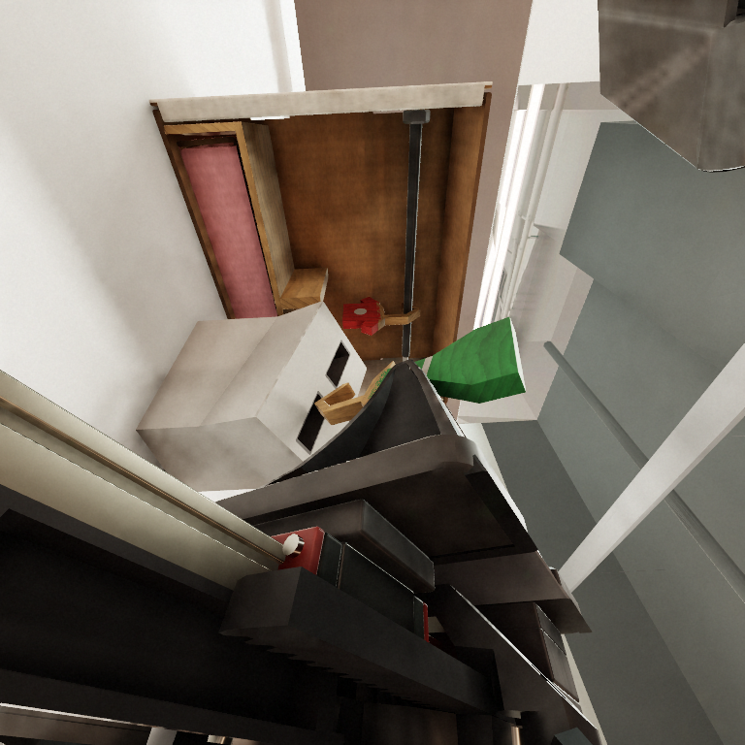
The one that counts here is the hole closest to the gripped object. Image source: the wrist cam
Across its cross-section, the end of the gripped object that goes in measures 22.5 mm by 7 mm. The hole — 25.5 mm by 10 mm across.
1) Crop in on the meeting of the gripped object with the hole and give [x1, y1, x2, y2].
[180, 280, 460, 560]
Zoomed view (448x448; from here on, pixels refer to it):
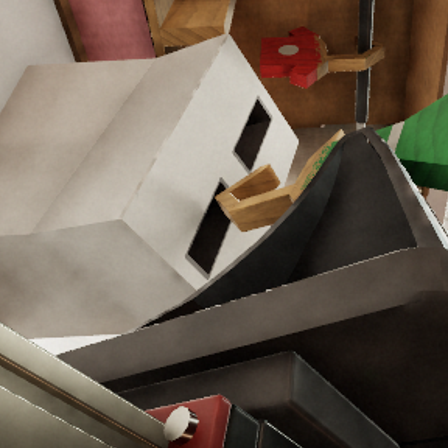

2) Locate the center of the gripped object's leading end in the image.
(221, 206)

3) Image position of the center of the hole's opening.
(214, 226)

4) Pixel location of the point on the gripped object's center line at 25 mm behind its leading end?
(294, 184)

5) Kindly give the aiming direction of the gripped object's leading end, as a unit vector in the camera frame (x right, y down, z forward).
[-0.84, 0.29, 0.47]

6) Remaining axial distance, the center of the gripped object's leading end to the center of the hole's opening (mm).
3.1 mm

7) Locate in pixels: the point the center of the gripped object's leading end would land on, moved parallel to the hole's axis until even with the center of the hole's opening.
(212, 208)

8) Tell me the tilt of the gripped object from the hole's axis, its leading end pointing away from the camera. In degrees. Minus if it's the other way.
+1

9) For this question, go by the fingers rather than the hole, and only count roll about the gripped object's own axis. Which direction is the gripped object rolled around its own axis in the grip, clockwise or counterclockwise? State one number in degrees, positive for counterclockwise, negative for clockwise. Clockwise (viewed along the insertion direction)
-15

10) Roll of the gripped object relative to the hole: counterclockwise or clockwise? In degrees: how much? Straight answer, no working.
15° clockwise

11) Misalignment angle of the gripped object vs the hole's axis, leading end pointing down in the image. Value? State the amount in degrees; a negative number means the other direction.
+6

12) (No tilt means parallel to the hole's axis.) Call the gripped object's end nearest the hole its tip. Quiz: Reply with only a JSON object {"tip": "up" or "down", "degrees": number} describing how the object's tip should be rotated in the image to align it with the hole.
{"tip": "up", "degrees": 6}
